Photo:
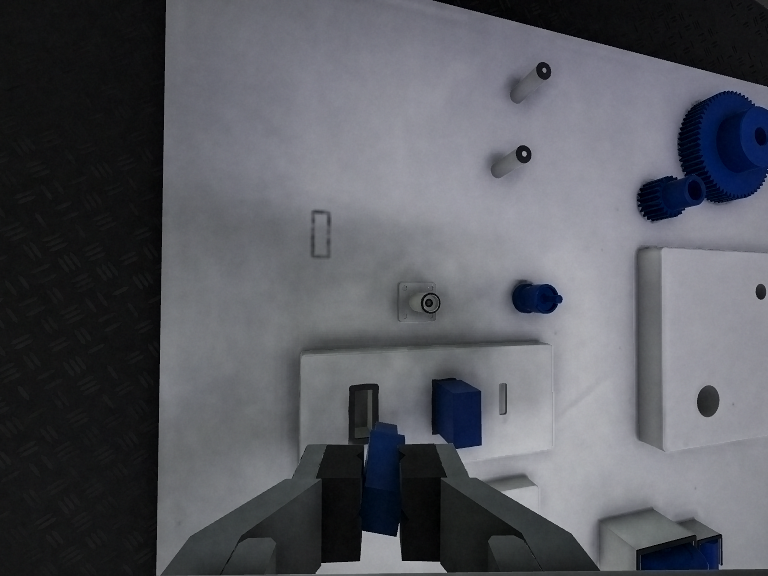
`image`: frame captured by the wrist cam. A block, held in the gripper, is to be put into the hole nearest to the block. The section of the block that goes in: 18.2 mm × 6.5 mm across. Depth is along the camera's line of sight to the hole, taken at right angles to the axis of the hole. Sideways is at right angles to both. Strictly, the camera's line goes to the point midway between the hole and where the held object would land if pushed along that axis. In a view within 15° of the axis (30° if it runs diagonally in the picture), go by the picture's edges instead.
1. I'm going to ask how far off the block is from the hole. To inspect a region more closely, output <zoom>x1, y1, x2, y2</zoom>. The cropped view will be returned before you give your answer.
<zoom>280, 350, 470, 540</zoom>
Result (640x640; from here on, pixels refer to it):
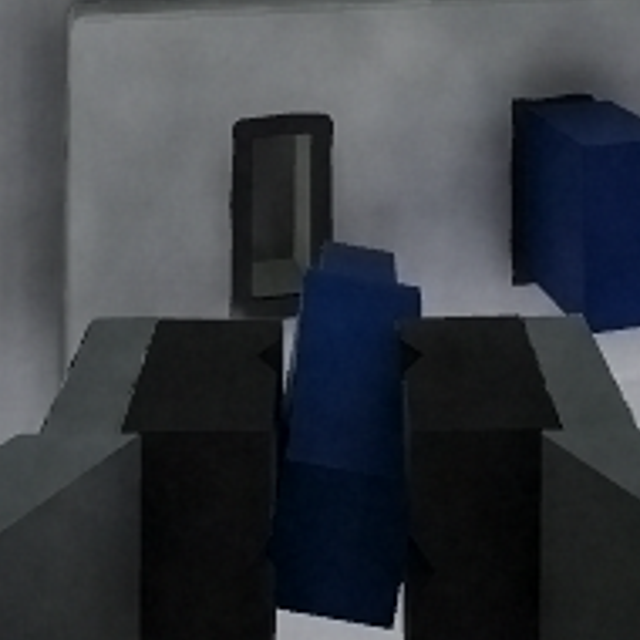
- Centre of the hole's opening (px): (282, 216)
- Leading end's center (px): (341, 346)
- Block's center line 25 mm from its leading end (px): (338, 534)
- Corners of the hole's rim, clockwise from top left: (251, 137), (313, 132), (312, 295), (250, 302)
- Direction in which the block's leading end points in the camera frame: [0.00, 0.03, 1.00]

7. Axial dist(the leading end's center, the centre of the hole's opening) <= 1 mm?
No
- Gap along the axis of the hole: 31.2 mm
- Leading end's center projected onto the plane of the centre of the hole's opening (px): (278, 216)

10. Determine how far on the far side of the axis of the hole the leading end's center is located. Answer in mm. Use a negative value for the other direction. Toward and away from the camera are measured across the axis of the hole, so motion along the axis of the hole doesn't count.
-0.3

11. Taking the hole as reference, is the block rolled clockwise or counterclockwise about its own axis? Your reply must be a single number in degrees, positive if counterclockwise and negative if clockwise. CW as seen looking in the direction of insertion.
-10

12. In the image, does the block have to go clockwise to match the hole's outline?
No.

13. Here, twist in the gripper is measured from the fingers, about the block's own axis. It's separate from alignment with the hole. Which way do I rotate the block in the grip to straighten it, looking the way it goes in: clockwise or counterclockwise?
counterclockwise

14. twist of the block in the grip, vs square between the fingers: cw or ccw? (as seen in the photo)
cw

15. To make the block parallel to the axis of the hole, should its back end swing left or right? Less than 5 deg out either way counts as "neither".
Right

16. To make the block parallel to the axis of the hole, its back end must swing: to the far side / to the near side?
Far side

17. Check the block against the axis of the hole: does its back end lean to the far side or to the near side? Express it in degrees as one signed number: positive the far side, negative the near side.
-7
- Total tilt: 14 deg
